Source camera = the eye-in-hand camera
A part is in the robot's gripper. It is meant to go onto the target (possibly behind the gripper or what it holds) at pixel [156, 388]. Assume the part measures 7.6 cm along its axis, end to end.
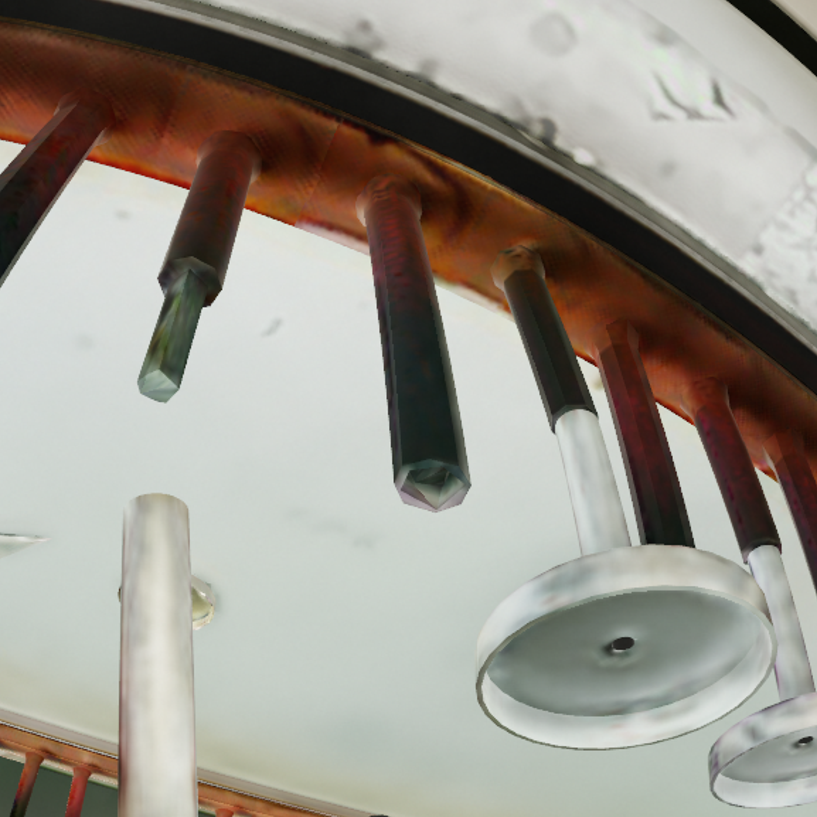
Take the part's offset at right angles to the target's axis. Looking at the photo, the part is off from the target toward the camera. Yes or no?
No
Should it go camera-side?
Yes.
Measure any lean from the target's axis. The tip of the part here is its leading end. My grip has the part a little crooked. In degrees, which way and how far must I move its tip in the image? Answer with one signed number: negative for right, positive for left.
-13°
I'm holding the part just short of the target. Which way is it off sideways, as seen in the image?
Right.
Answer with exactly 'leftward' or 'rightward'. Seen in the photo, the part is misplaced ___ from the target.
rightward
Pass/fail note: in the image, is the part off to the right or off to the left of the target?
Off to the right
